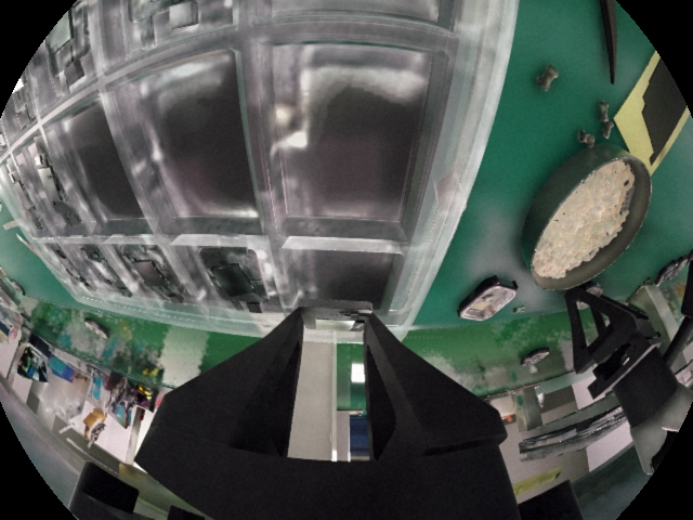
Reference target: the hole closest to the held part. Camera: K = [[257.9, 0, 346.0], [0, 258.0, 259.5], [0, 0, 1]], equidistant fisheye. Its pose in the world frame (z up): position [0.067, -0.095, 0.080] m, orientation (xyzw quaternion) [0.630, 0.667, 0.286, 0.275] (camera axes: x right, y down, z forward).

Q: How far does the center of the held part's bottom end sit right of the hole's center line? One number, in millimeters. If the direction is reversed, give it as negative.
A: -3
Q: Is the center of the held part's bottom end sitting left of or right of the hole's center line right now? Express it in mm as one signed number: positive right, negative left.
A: -3
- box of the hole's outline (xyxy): [281, 249, 405, 334]
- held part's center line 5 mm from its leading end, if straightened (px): [334, 324]
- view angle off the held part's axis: 73°
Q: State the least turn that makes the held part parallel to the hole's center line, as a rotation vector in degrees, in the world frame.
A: [-1, -14, 0]
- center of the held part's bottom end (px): [334, 314]
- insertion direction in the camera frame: [0.01, -0.73, 0.68]
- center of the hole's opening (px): [340, 301]
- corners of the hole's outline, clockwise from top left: [281, 249], [405, 254], [379, 334], [298, 331]
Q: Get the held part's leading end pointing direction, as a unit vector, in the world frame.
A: [-0.25, 0.01, -0.97]
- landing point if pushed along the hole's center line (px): [335, 303]
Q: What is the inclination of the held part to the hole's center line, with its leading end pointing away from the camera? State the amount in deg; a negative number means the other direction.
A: -14
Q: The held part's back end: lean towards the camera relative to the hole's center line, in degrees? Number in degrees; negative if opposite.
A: -14
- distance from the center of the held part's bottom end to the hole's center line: 3 mm
